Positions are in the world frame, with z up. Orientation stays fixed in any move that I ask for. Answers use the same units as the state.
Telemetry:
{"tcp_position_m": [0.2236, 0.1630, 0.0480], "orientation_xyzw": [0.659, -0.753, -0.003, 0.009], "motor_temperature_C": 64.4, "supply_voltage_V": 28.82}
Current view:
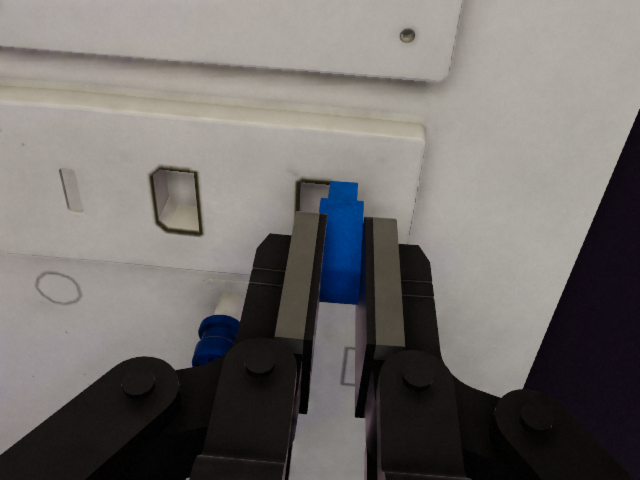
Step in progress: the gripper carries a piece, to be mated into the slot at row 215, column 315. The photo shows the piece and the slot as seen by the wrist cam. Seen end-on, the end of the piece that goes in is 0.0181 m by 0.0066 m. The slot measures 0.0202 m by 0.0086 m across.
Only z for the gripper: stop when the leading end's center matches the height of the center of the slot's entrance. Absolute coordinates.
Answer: [0.2236, 0.1630, 0.0352]
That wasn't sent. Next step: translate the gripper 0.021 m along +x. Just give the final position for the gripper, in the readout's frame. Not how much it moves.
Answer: [0.2446, 0.1630, 0.0480]
